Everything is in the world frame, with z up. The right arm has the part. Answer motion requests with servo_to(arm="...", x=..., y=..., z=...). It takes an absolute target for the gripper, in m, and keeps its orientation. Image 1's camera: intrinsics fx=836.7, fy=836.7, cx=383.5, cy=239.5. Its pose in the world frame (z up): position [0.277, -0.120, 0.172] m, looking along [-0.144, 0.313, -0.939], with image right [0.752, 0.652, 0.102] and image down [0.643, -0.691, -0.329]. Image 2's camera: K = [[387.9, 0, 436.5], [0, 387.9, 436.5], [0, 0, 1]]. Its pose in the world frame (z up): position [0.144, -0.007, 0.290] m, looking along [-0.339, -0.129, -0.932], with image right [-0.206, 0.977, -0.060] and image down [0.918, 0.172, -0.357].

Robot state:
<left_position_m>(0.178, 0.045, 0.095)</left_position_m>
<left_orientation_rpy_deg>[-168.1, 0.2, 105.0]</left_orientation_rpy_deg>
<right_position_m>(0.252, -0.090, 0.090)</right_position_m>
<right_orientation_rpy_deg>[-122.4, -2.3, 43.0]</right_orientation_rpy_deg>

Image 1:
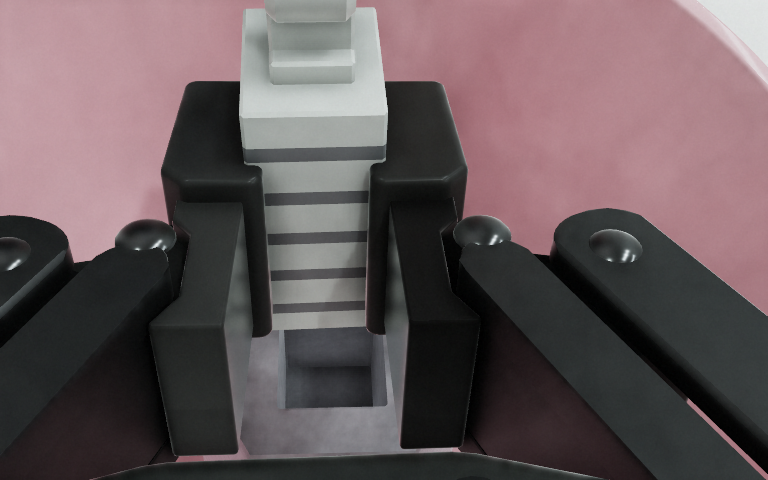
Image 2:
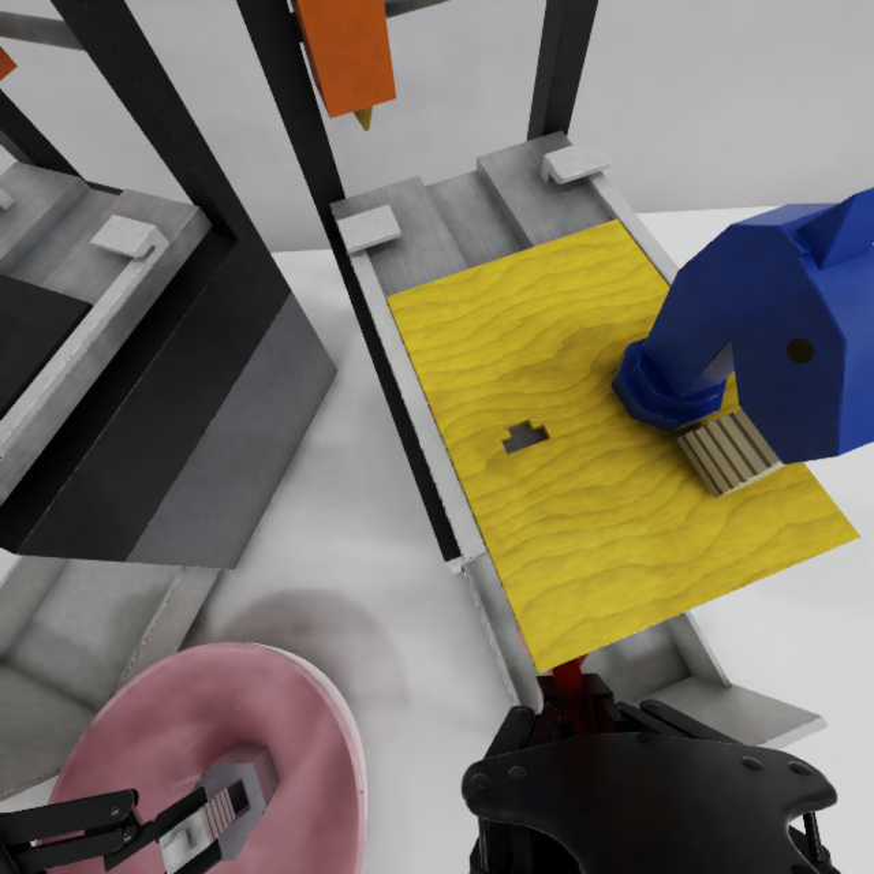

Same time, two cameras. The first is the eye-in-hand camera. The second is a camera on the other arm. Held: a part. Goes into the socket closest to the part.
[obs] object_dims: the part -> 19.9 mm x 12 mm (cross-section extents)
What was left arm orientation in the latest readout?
[-168.1, 0.2, 105.0]
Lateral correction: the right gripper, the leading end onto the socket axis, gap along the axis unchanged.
servo_to(arm="right", x=0.252, y=-0.087, z=0.089)
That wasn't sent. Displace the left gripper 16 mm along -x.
servo_to(arm="left", x=0.162, y=0.045, z=0.095)
